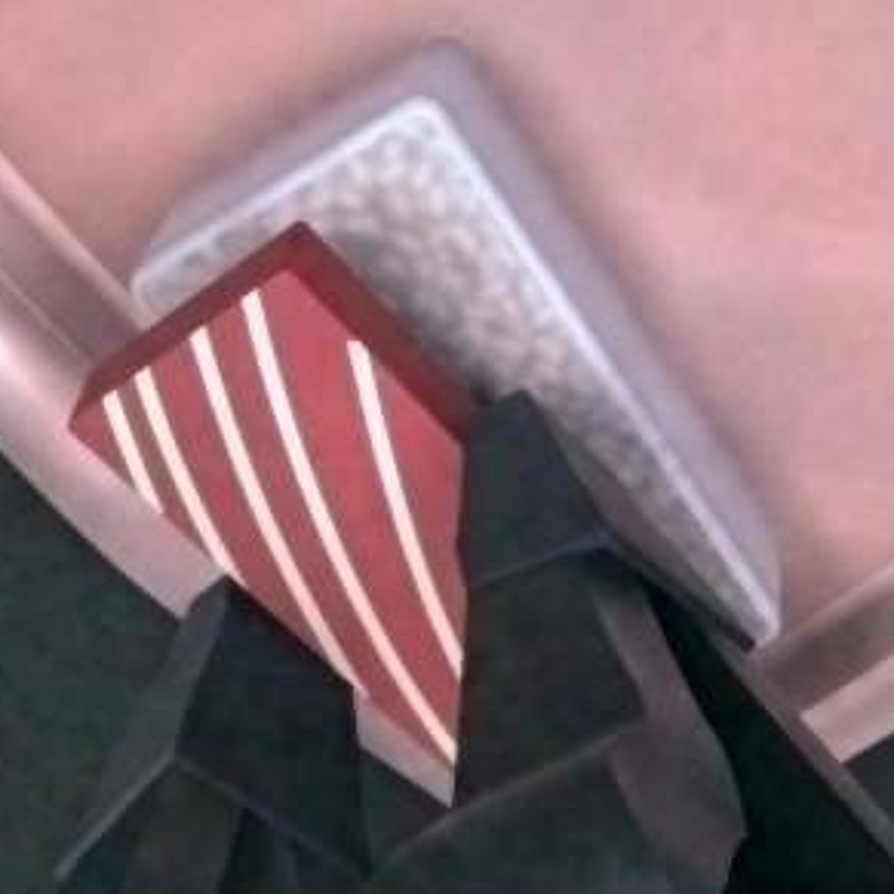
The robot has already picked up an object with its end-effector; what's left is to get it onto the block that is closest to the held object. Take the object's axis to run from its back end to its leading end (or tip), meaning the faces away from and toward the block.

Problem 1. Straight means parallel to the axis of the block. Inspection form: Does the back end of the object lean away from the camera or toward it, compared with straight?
The back end leans 6° away from the camera.

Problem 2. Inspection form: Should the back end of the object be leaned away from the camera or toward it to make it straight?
The back end should be leaned 6° toward the camera.

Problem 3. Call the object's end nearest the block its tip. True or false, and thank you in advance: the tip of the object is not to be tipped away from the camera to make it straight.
False

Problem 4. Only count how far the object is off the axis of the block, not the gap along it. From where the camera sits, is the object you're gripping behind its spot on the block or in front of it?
Behind

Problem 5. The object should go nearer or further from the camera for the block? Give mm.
Nearer, 3 mm.

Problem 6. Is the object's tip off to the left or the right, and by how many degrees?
The left, 3°

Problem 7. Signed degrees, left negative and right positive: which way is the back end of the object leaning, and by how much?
+3°

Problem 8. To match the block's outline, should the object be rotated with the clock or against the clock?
with
